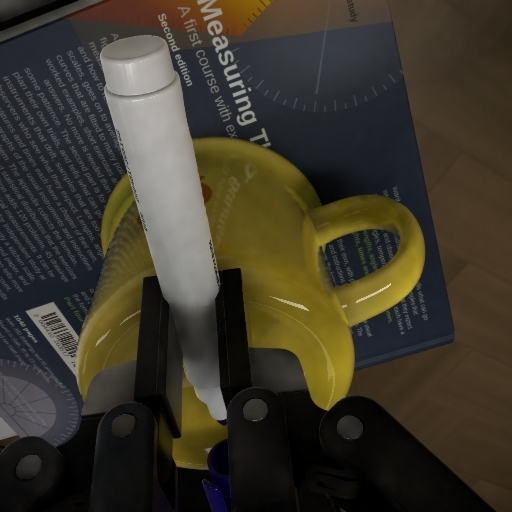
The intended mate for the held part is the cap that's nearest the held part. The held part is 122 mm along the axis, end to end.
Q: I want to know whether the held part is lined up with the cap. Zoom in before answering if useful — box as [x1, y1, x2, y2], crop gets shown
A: [160, 330, 330, 500]
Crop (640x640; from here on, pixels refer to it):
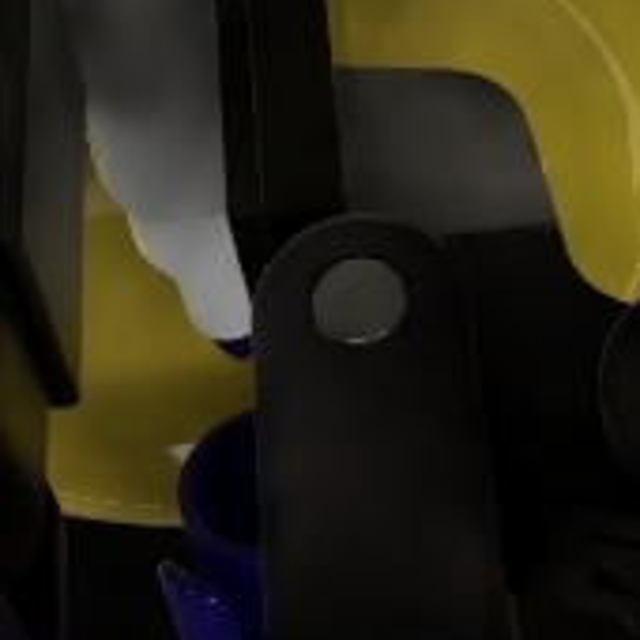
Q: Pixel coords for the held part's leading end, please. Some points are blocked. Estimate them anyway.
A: (243, 354)
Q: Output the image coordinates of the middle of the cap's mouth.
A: (268, 478)
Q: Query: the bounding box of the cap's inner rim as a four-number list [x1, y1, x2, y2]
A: [192, 414, 344, 545]
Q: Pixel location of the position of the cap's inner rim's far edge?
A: (253, 417)
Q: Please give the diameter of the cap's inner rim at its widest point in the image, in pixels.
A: 158 px
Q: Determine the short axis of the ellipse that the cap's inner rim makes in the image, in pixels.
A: 127 px
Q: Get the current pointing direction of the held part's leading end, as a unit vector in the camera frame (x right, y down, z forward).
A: [0.10, 0.76, 0.64]
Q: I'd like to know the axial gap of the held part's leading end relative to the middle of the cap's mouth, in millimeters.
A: 7.6 mm
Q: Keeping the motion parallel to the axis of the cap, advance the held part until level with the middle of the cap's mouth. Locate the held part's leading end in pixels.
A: (257, 412)
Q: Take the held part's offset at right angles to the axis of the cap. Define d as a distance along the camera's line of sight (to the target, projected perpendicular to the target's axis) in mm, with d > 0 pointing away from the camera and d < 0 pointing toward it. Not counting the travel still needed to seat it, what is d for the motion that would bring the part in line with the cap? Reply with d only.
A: -7.0
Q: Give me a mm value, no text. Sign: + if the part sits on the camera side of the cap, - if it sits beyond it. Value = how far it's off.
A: -7.0
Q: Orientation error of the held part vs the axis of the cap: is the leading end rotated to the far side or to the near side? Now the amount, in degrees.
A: far side, 7°
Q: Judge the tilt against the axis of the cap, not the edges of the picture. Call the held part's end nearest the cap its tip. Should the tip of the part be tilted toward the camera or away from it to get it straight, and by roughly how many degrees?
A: Toward the camera, 7°
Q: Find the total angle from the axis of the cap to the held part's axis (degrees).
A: 7°
